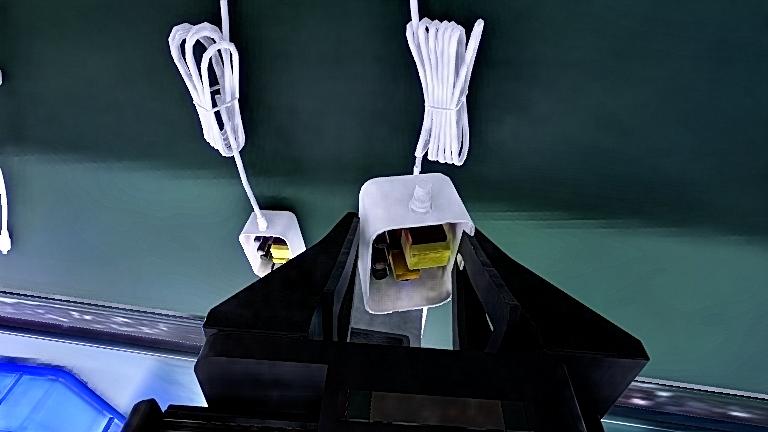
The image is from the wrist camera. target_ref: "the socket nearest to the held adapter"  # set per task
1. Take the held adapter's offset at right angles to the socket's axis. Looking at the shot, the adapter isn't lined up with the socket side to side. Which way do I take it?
Left

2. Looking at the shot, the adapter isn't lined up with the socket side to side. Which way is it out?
Right

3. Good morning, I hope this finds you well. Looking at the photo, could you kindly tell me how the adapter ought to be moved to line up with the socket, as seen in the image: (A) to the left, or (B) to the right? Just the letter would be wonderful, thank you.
A

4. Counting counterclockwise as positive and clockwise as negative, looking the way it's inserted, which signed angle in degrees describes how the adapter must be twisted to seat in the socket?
-18°

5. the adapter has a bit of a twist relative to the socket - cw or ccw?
ccw

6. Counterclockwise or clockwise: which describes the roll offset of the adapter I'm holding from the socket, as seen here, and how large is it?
Counterclockwise, 18°.

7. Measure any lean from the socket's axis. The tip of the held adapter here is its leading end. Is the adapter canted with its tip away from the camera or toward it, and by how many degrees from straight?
Tip away from the camera, 2°

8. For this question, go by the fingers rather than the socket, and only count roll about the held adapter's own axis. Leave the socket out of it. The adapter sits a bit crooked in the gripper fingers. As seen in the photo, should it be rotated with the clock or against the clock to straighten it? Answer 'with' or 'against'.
with

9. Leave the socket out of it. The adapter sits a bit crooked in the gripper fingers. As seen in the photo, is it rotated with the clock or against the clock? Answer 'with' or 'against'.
against
